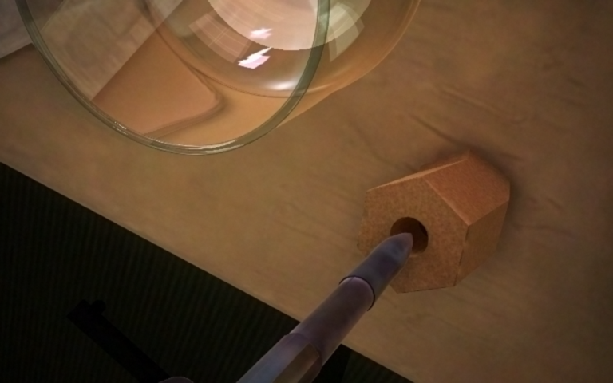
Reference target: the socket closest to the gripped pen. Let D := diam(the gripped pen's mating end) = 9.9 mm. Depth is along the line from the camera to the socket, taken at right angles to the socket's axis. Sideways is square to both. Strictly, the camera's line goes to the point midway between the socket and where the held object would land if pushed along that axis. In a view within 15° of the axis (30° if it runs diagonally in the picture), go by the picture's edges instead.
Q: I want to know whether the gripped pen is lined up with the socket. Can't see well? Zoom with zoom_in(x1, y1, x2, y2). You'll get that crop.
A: zoom_in(330, 170, 490, 330)
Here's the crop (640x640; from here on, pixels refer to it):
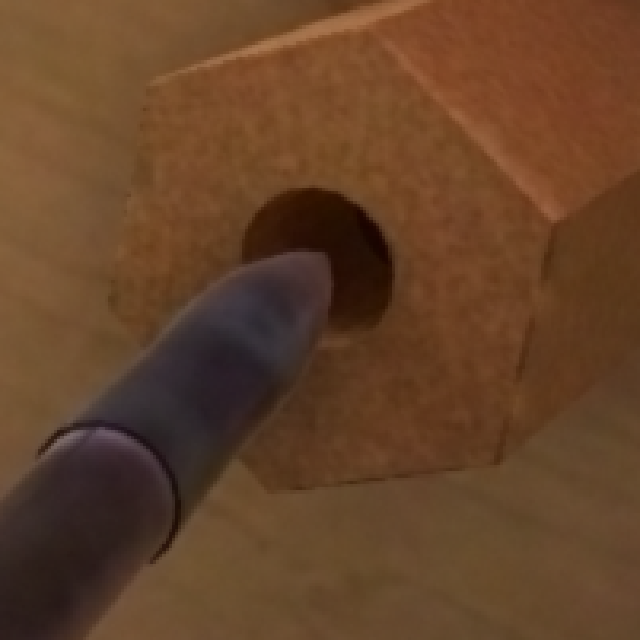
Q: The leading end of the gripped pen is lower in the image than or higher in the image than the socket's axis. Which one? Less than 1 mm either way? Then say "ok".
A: ok
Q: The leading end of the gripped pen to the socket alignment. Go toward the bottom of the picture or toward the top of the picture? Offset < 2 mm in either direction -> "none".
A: none
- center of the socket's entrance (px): (315, 268)
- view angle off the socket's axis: 29°
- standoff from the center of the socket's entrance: 2.4 mm
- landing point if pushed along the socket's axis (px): (333, 252)
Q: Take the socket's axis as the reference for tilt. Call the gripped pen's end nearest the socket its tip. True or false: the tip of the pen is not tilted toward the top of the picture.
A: False
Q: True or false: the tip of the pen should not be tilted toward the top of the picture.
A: True
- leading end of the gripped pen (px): (321, 259)
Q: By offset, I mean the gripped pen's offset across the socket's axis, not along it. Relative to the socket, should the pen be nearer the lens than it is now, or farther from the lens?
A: Farther
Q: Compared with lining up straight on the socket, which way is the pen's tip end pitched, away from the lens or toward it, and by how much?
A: Away from the lens, 7°
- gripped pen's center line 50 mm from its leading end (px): (106, 494)
